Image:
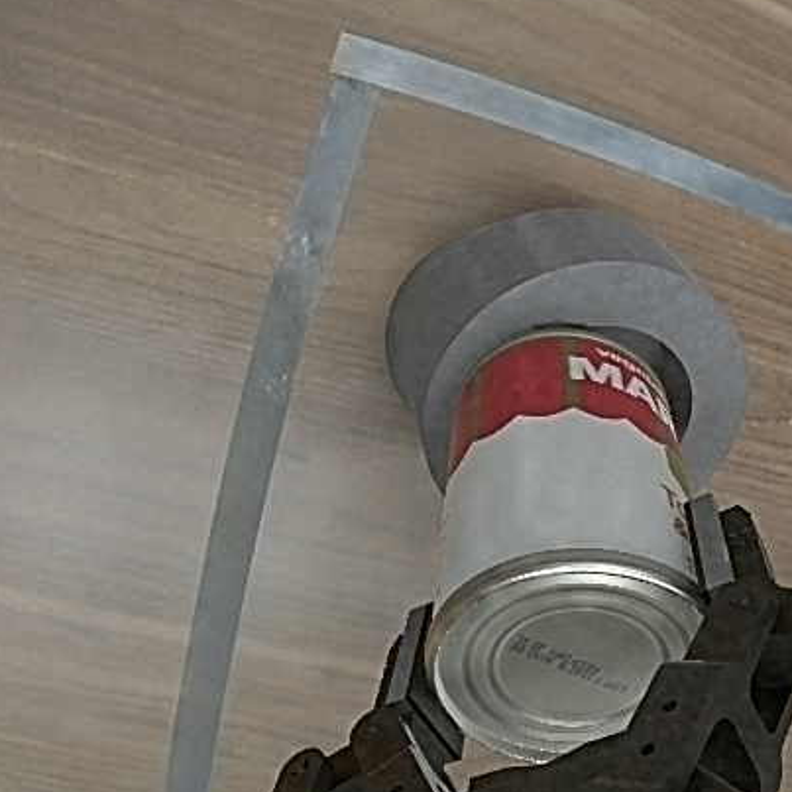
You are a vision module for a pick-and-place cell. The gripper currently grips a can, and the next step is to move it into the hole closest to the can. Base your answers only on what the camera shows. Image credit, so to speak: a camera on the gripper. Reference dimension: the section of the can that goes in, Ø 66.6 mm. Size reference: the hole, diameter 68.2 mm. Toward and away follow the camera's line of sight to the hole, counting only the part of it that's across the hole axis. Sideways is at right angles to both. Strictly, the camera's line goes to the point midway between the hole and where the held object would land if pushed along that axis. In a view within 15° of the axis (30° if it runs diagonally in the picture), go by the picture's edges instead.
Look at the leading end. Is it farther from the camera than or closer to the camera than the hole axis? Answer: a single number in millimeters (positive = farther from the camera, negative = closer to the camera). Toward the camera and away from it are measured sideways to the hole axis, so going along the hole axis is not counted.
-9
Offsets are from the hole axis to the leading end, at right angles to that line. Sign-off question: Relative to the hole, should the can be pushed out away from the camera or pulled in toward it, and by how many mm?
Out away from the camera, 9 mm
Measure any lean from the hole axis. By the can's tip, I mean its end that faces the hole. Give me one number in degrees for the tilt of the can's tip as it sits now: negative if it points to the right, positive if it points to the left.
-10.5°
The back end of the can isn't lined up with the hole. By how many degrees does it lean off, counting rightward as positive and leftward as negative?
-10.5°
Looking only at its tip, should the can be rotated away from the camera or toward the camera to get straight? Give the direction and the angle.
Toward the camera, 5.7°
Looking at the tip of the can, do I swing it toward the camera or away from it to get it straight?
Toward
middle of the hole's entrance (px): [592, 419]
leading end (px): [561, 424]
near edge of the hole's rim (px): [554, 336]
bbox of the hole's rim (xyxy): [489, 326, 692, 504]
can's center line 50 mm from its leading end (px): [568, 528]
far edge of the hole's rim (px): [625, 492]
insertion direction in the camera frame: [-0.24, -0.59, 0.77]
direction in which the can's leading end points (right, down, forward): [-0.03, -0.58, 0.81]
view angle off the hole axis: 37.1°
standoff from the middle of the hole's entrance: 8 mm
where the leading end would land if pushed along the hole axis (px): [555, 410]
